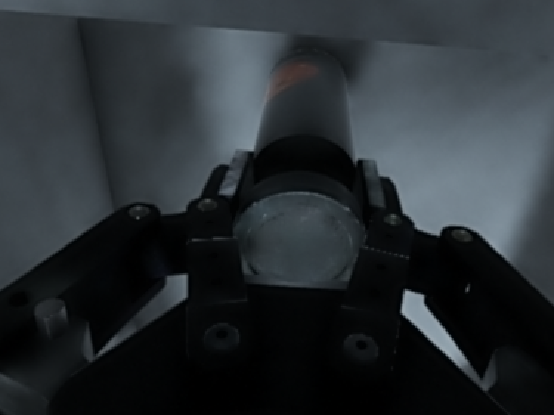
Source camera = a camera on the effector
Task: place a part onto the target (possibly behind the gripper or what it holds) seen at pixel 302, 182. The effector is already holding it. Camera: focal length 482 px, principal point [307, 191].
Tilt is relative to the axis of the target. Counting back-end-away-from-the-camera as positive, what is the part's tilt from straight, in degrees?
-4 degrees
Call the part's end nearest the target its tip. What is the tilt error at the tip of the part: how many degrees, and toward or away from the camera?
4° away from the camera
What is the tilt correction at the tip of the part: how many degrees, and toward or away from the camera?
4° toward the camera
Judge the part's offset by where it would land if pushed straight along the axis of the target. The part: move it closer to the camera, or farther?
Farther
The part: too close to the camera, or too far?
Too close
